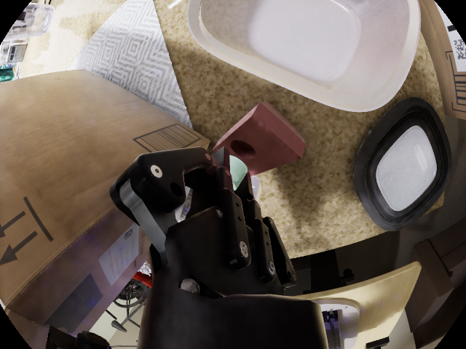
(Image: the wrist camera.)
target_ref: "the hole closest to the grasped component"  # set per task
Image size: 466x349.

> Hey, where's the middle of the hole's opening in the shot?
[242, 149]
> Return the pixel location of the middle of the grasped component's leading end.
[235, 164]
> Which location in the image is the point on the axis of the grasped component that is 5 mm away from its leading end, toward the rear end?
[233, 168]
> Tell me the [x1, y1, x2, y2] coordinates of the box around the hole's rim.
[230, 140, 255, 158]
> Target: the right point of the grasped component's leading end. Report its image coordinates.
[247, 171]
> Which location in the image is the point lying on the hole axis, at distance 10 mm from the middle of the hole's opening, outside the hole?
[238, 157]
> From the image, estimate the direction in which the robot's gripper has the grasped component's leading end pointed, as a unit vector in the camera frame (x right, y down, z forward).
[0.52, -0.76, 0.39]
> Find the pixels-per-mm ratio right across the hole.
1.1
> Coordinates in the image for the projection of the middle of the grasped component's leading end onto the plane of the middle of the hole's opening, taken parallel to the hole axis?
[244, 149]
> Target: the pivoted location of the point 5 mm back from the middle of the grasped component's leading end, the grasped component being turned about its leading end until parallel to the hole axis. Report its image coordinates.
[233, 168]
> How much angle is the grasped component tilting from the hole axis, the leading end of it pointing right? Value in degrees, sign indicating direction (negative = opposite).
5
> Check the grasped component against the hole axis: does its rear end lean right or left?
Left
